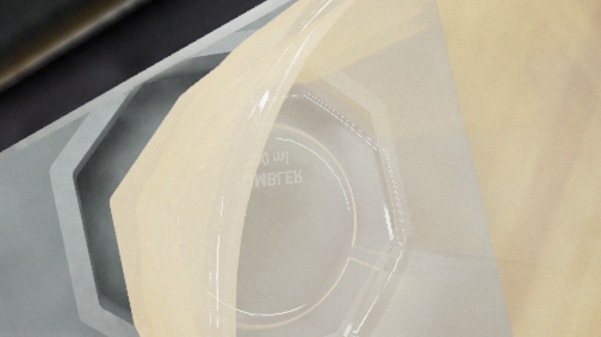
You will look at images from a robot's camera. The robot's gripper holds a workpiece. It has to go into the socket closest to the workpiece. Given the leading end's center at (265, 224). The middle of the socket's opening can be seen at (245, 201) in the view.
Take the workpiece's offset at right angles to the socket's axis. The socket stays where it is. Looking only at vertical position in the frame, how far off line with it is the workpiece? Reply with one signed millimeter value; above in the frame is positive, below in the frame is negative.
-5.0 mm

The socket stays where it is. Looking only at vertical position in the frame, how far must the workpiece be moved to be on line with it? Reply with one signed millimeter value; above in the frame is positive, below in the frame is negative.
+5.0 mm

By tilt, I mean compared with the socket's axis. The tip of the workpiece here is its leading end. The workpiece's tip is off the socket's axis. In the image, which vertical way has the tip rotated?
Up

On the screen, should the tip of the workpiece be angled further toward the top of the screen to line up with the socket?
No

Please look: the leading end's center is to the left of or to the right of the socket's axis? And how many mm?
3.0 mm right
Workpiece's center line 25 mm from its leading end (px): (315, 232)
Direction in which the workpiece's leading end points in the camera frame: [-0.50, 0.06, 0.86]
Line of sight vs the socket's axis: 11°

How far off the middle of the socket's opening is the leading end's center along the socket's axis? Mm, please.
Can't tell exactly when looking along the axis: probably 0 to 14 mm. A side view would settle it.
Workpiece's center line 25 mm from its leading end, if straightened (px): (294, 227)
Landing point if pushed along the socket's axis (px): (258, 223)
